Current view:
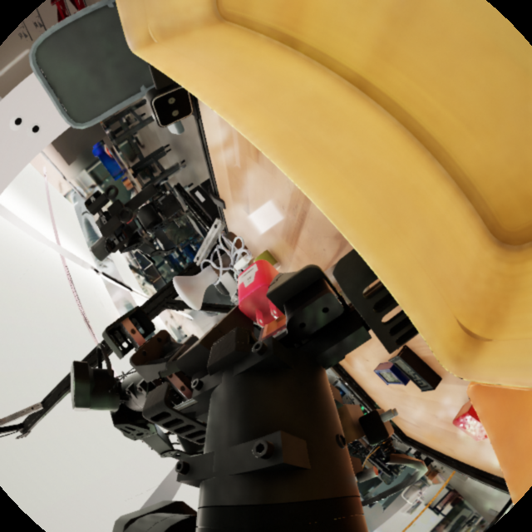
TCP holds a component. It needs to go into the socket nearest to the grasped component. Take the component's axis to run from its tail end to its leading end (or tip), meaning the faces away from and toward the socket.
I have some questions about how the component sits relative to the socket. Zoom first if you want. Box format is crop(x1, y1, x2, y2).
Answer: crop(210, 260, 320, 370)
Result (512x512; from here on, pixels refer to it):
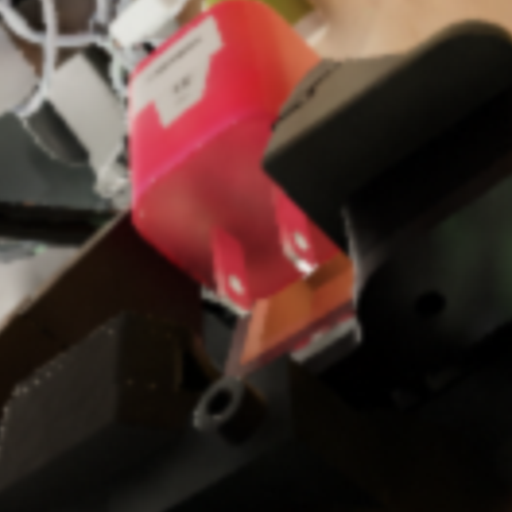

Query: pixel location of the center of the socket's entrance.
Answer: [344, 245]

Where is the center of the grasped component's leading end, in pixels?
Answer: [302, 198]

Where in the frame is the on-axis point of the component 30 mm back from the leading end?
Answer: [193, 100]

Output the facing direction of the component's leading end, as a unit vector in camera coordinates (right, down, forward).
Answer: [0.64, 0.63, 0.45]

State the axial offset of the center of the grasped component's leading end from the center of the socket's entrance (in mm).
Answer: 10.6 mm

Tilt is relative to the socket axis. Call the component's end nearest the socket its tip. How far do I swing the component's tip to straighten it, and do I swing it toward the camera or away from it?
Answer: 20°, toward the camera

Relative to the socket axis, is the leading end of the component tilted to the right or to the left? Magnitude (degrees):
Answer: right, 8°

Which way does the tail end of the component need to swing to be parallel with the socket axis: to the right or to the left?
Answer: right

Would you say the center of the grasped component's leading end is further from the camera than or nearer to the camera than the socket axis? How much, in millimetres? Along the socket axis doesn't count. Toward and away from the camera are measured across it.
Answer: Unclear from this view: probably between 1.0 mm nearer and 9.0 mm further. I'd look again from closer, or from another side.

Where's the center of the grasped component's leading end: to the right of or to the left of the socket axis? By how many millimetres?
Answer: left, 0.7 mm

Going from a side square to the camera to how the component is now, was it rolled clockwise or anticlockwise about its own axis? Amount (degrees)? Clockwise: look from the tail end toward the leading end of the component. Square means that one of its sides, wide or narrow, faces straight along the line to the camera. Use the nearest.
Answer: clockwise, 22°
